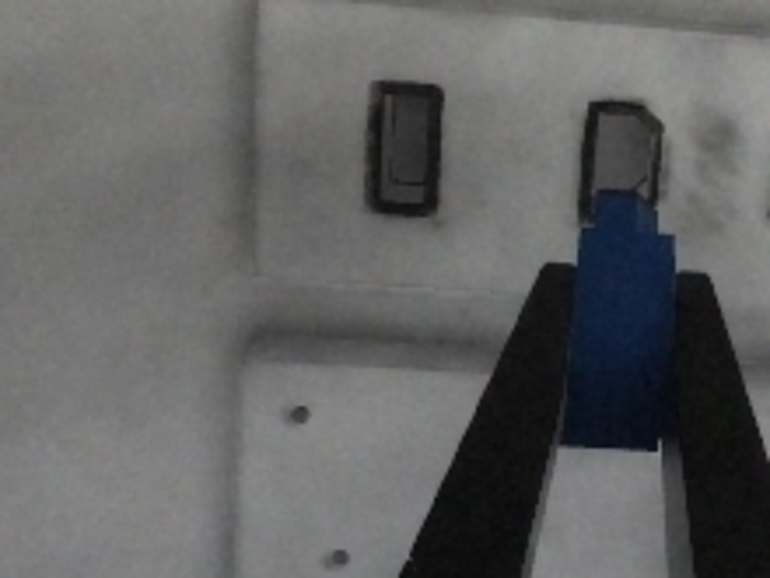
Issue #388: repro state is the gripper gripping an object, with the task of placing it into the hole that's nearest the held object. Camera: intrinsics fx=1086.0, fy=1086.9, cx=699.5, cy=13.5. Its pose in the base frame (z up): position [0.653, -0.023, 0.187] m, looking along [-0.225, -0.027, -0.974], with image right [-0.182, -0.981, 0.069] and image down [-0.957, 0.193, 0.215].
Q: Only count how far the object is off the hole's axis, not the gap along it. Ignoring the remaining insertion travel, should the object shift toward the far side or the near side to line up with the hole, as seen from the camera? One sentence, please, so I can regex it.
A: It should shift toward the far side.
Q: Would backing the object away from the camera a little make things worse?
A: No
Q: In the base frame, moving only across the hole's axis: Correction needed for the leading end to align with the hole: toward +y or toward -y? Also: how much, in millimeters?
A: +y, 1 mm
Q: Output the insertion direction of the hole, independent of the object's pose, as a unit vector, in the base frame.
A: [0.00, 0.00, -1.00]
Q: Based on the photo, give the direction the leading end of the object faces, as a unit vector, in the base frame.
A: [0.26, -0.08, -0.96]
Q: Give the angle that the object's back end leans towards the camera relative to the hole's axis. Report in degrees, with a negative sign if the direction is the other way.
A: -15
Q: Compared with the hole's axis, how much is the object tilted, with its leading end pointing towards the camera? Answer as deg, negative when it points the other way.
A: +15
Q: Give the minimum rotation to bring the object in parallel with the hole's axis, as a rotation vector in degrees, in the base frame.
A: [5, 15, 0]
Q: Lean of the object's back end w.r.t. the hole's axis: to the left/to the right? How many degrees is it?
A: left, 2°
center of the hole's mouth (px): (622,166)
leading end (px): (623,240)
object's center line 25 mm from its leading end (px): (616,378)
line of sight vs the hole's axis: 20°
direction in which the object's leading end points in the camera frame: [-0.03, -0.47, 0.88]
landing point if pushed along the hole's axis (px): (623,150)
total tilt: 16°
